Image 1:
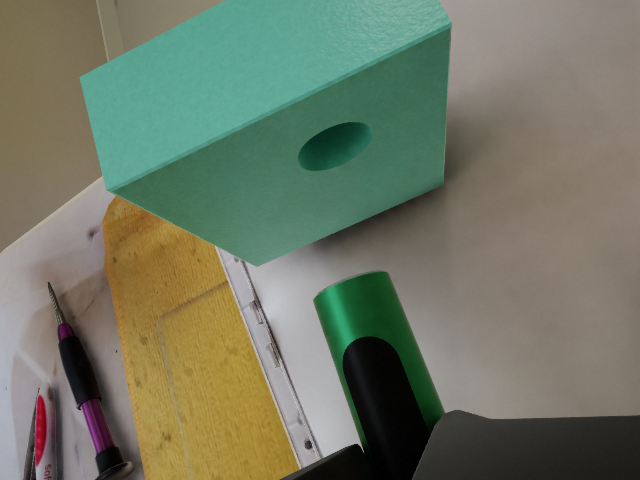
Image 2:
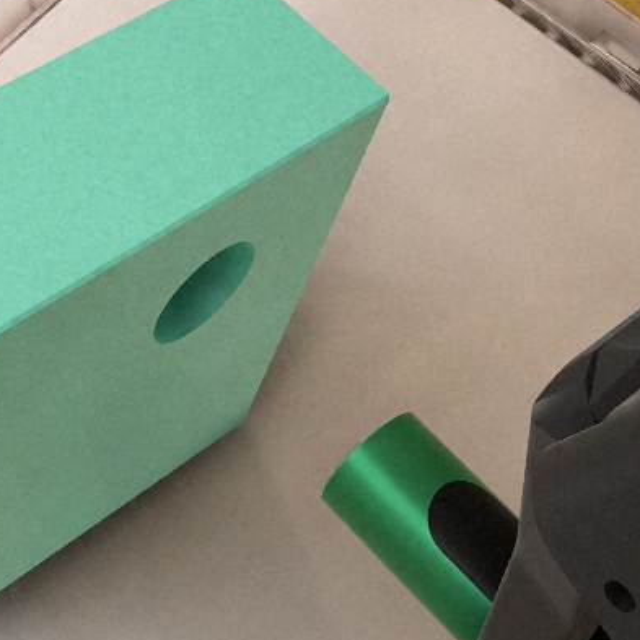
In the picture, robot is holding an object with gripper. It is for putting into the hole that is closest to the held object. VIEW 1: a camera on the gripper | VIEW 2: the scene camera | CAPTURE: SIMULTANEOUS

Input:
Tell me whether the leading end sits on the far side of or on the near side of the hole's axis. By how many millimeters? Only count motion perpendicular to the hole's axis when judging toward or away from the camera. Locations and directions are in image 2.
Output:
Near side, 13.1 mm

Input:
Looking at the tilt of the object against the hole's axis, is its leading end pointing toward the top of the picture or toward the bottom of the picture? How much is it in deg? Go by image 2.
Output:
Up, 1 deg

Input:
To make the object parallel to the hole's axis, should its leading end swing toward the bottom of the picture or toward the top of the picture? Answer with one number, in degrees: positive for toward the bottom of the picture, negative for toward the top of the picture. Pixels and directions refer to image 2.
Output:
+1
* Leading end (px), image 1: [349, 284]
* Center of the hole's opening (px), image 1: [335, 147]
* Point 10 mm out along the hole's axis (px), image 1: [350, 182]
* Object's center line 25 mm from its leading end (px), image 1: [397, 412]
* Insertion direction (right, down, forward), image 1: [-0.35, -0.88, 0.32]
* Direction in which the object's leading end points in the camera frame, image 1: [-0.32, -0.89, 0.32]
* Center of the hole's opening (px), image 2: [204, 293]
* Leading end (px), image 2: [363, 453]
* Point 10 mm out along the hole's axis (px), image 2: [253, 341]
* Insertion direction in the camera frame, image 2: [-0.65, -0.66, 0.38]
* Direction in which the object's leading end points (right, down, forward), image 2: [-0.63, -0.66, 0.40]
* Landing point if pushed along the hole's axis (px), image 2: [180, 273]
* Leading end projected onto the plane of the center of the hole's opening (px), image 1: [292, 142]
